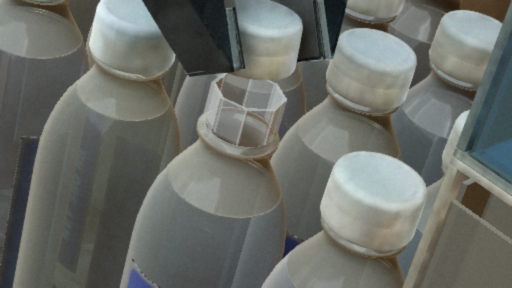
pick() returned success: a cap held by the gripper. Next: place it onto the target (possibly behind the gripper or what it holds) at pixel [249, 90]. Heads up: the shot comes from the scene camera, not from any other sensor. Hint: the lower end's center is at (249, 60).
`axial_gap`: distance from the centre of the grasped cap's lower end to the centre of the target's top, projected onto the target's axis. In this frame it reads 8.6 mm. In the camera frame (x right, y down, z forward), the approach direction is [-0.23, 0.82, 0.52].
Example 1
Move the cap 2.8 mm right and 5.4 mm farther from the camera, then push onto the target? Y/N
No. That move goes the wrong way. Tilt the cap's rear end 4 deg right and 5 deg closer to the camera, pivoting on its lower end. Shift the cap 2.8 mm right and 5.4 mm closer to the camera. Then push it straight on.

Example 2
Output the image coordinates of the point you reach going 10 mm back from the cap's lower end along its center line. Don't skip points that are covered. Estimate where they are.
(254, 34)

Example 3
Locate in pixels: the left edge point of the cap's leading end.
(203, 51)

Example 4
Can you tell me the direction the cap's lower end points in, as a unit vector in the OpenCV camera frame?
[-0.18, 0.88, 0.44]

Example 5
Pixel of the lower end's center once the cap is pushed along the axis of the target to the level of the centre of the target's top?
(243, 81)
